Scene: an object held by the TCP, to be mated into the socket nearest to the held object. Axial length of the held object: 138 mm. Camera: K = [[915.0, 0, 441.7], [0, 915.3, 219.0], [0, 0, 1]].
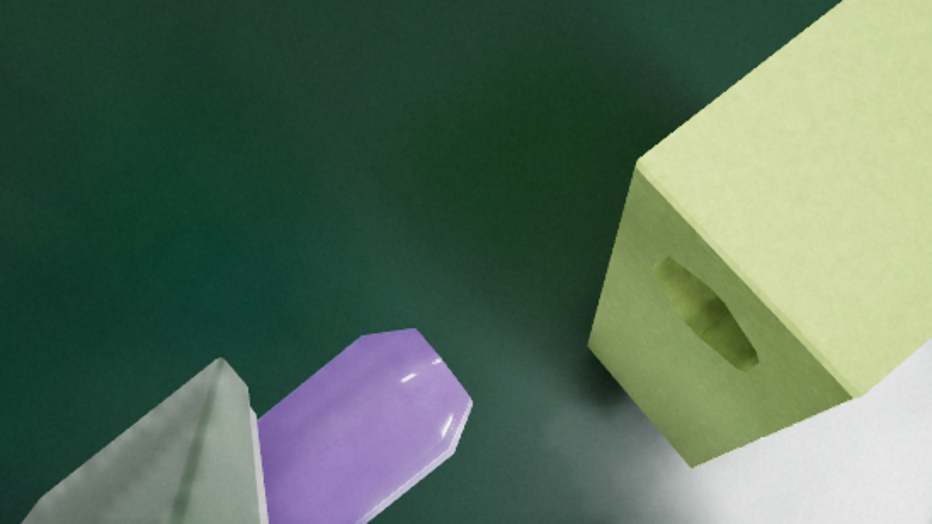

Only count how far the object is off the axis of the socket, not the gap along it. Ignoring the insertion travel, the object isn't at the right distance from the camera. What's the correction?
Move it farther from the camera.
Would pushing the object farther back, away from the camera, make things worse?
No
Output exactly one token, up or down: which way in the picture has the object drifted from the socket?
up
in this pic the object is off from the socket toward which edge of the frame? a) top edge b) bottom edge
a
